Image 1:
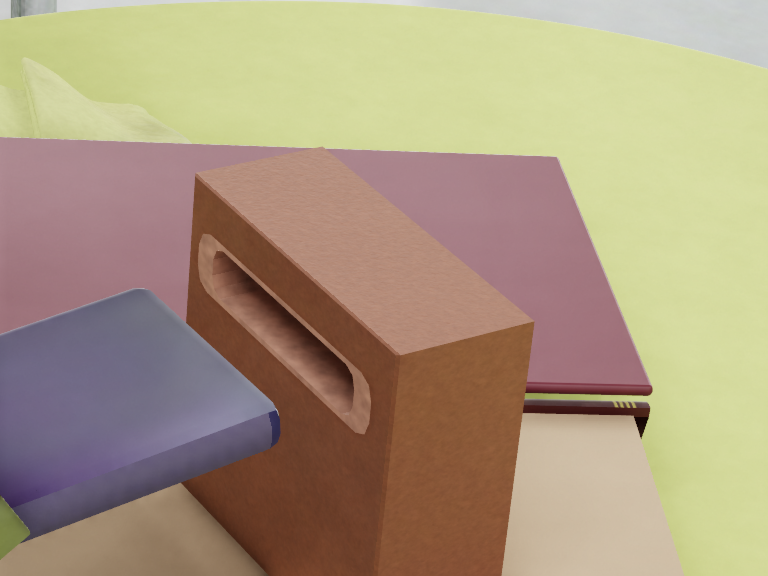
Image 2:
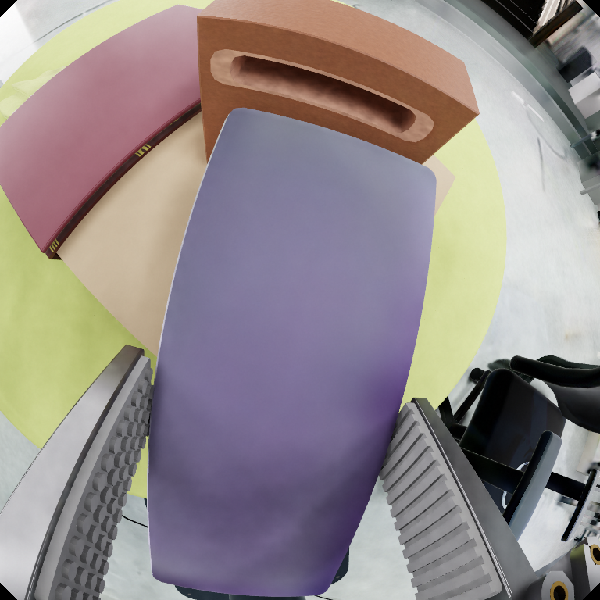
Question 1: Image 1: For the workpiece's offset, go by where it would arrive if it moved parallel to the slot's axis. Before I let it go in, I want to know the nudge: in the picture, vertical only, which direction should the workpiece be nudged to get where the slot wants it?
Up

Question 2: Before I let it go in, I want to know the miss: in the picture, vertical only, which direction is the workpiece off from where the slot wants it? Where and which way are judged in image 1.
Down

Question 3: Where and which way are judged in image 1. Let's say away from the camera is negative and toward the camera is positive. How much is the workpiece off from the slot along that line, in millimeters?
+7 mm

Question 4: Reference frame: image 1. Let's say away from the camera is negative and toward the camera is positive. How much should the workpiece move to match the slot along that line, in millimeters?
-7 mm

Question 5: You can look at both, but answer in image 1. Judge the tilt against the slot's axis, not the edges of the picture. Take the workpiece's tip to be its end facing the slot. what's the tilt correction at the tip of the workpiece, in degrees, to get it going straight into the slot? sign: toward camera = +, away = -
-3°

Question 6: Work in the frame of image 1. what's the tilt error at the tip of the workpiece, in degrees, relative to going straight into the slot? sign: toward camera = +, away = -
+3°

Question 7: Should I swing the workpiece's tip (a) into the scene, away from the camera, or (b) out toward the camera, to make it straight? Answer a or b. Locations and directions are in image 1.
a

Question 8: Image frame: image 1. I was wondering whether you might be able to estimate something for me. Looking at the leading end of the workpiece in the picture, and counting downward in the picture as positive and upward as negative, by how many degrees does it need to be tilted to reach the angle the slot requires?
+6°

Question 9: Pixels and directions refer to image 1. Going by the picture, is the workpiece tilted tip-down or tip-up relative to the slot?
tip-up

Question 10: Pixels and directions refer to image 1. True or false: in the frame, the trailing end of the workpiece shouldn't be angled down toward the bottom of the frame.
True
